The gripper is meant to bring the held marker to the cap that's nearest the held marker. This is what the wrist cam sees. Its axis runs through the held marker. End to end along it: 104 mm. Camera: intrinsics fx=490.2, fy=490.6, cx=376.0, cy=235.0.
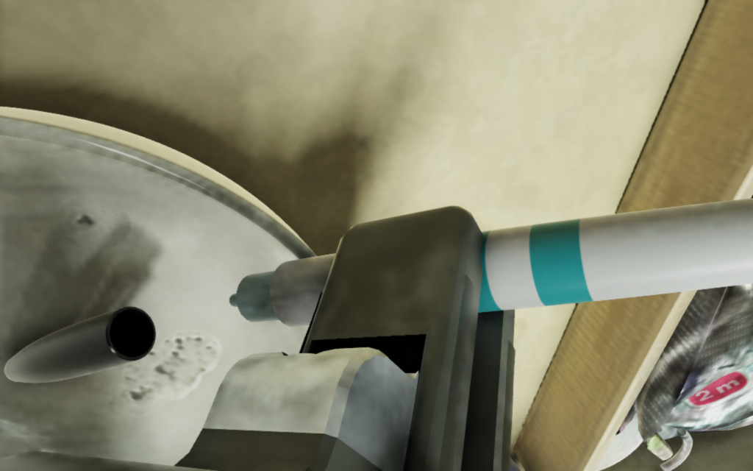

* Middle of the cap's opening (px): (132, 332)
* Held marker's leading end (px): (231, 300)
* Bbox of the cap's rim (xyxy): [109, 309, 153, 357]
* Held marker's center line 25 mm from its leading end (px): (328, 289)
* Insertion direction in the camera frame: [-0.85, 0.29, 0.45]
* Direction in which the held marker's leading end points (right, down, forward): [-0.84, 0.15, 0.52]
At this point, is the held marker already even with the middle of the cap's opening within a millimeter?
No
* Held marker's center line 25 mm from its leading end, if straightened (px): (329, 269)
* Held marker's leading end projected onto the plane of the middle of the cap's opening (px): (143, 328)
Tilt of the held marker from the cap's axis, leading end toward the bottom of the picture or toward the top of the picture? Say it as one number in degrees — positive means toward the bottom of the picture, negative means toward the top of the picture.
-8
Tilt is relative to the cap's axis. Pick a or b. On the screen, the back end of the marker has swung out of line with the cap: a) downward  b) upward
a
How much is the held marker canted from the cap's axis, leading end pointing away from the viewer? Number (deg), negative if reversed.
4
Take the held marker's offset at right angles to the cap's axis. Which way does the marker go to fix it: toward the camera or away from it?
Toward the camera, 3 mm.
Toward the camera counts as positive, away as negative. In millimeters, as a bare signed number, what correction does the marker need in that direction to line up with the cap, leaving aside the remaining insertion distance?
3
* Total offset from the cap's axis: 3 mm
